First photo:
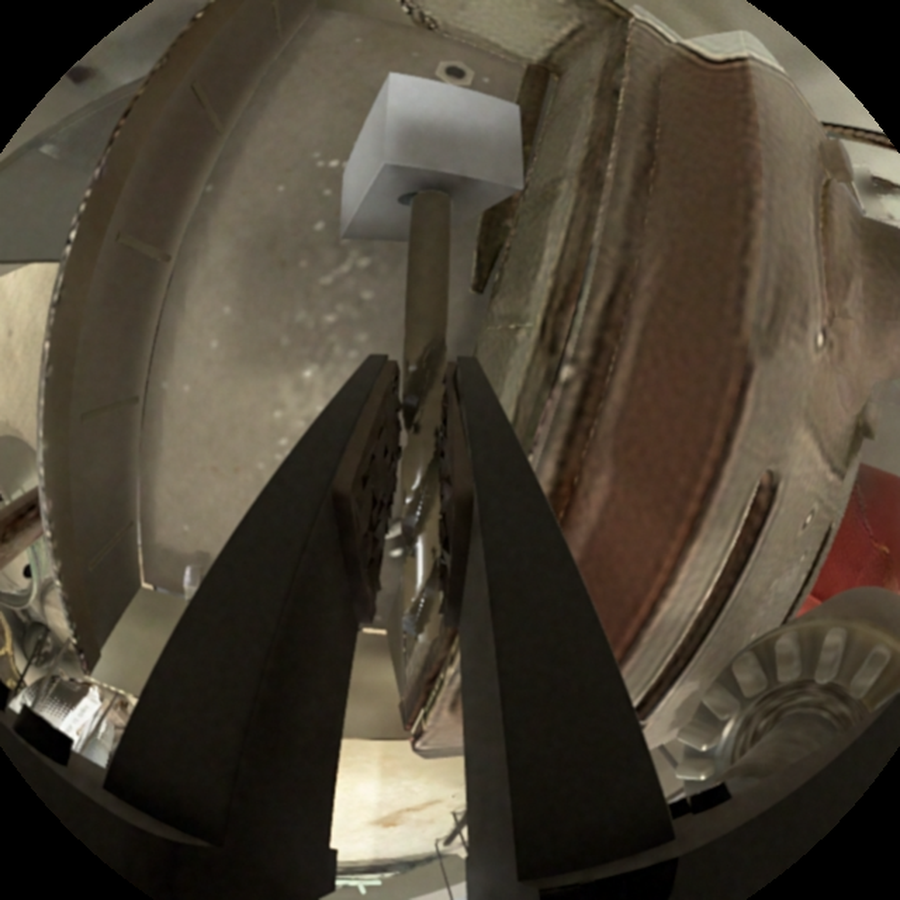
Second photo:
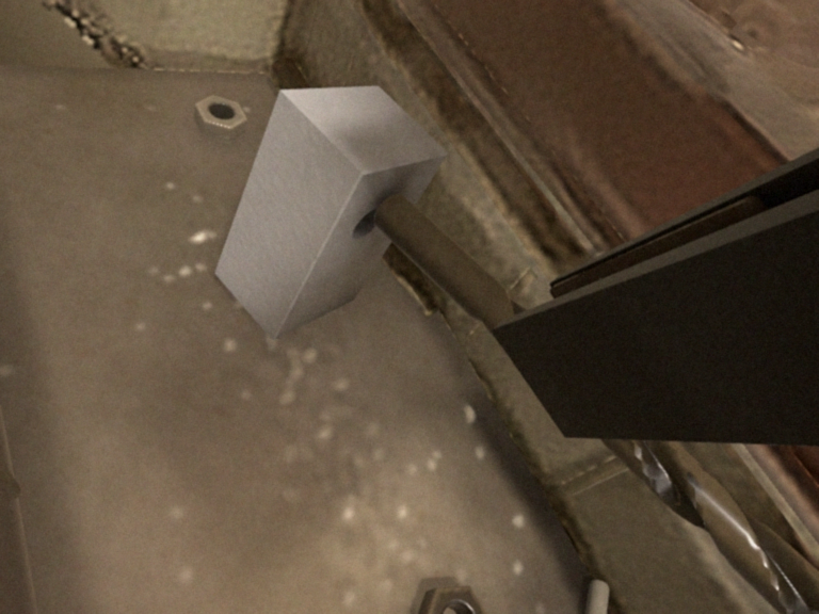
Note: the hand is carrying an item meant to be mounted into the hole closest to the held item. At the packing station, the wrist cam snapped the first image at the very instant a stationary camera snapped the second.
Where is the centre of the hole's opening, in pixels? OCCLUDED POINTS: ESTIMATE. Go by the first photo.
[418, 199]
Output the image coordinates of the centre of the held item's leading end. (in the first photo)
[431, 198]
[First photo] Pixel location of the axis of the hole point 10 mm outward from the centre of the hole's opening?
[417, 233]
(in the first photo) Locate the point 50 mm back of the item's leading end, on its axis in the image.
[423, 391]
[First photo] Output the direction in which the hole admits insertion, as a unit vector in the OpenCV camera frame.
[0.00, -0.96, -0.28]
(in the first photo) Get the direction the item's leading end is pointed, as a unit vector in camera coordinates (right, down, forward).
[0.03, -0.99, -0.15]
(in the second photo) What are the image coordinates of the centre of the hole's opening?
[368, 223]
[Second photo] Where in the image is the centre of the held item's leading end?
[387, 209]
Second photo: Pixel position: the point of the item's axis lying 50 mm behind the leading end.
[537, 349]
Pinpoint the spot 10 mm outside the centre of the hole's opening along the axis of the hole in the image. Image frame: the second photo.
[394, 250]
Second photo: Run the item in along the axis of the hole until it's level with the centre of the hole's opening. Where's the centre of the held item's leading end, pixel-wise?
[382, 203]
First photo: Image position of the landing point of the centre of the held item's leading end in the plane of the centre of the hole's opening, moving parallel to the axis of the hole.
[431, 192]
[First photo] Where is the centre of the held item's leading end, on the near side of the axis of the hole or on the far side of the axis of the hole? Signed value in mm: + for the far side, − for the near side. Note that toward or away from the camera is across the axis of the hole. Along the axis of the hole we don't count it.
-5.4
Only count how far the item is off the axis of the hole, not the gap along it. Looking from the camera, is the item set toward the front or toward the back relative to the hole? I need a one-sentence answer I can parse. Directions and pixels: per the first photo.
It is set toward the front.
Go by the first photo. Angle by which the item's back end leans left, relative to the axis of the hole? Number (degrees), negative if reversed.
2
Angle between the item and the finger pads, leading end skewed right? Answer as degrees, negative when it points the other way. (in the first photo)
0
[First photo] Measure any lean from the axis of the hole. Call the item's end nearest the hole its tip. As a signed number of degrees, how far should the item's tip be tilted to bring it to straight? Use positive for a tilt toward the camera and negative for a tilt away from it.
+7°
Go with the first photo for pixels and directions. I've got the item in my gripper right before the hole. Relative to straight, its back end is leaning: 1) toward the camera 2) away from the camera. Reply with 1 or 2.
1
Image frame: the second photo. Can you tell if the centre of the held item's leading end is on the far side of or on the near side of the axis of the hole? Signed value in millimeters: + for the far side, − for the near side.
-2.6
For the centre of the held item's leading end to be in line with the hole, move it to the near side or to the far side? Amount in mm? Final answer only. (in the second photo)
Far side, 2.6 mm
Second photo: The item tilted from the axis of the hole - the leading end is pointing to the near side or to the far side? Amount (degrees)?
Far side, 7 deg
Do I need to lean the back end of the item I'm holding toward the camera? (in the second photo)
No.
